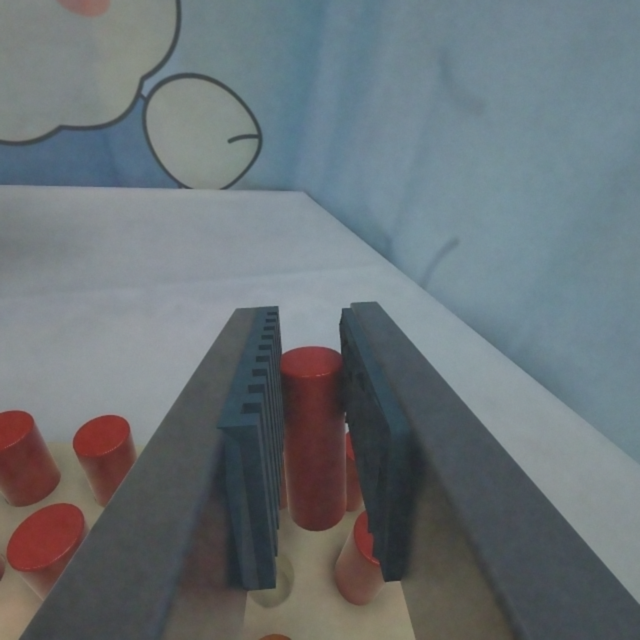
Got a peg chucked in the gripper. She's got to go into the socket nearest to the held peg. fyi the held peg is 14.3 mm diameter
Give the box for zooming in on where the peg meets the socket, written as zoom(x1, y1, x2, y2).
zoom(180, 270, 550, 640)
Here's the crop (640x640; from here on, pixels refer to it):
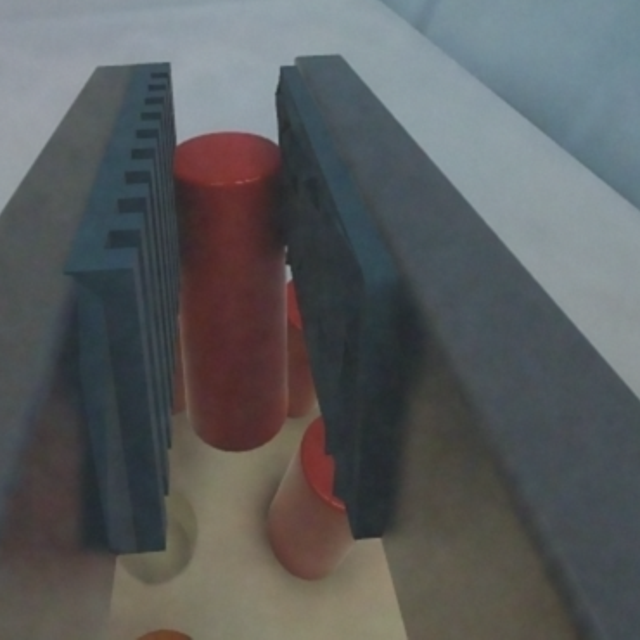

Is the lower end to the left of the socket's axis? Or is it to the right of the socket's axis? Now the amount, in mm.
right, 7 mm

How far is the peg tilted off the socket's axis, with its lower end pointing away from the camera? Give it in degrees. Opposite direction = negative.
-14

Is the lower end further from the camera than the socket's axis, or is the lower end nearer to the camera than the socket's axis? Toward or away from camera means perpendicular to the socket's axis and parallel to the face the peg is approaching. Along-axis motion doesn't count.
further

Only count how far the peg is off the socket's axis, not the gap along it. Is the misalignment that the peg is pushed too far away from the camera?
Yes
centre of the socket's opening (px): (157, 531)
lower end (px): (237, 408)
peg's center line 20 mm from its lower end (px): (231, 293)
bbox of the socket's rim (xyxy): [115, 485, 197, 582]
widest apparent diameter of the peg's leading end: 101 px
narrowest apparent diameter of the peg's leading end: 85 px
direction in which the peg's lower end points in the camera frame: [0.03, 0.94, 0.33]
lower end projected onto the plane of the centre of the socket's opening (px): (207, 508)
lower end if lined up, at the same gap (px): (176, 432)
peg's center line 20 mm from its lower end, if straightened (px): (261, 329)
